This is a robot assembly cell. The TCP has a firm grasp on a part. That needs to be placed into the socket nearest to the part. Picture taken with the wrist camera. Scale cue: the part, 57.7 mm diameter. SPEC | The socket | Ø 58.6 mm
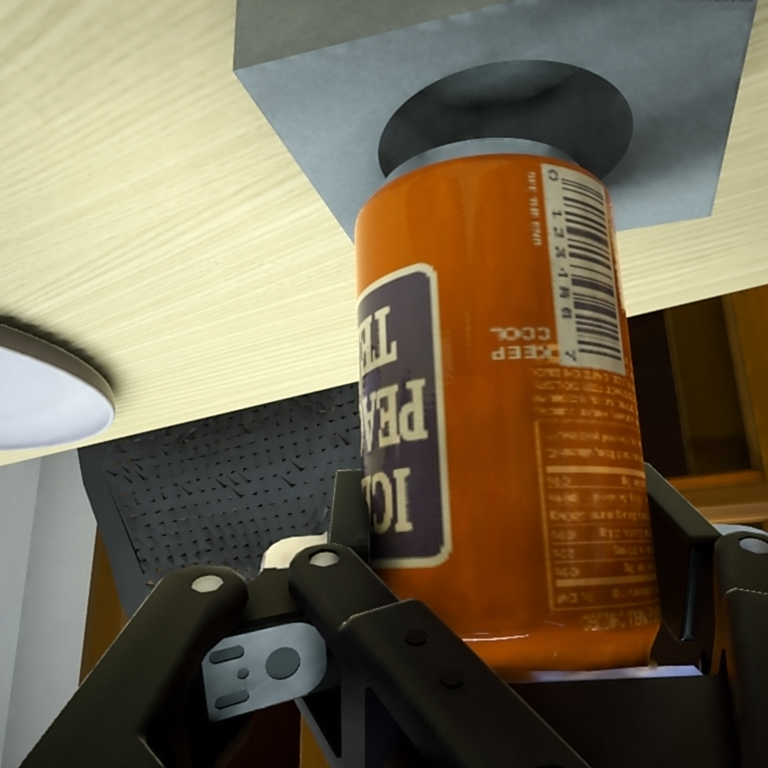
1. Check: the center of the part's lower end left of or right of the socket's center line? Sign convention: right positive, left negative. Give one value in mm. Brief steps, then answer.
Leading end at (478, 192), socket at (502, 151)
Gap along the axis ≈ 10.8 mm
Pushed straight in, it lands at (476, 152)
Its miss has a component of 26.7 px left
Scale that way ≈ 4.32 px/mm
Offset = 26.7 / 4.32 = 6.2 mm
Answer: -6.2
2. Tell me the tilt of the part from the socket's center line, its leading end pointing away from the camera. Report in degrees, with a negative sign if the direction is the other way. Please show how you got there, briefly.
If it were straight, the part would be seen about 57° from end-on
It's seen about 63° from end-on
Its rear end leans 63 - 57 = 6° farther from the camera, so its leading end points closer to the camera
Answer: -6
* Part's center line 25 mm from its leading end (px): (486, 294)
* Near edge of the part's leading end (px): (472, 136)
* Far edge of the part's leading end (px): (483, 234)
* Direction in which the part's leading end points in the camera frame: [-0.04, -0.97, 0.23]
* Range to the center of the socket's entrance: 18.4 cm
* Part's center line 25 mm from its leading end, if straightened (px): (485, 290)
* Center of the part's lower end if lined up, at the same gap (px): (506, 191)
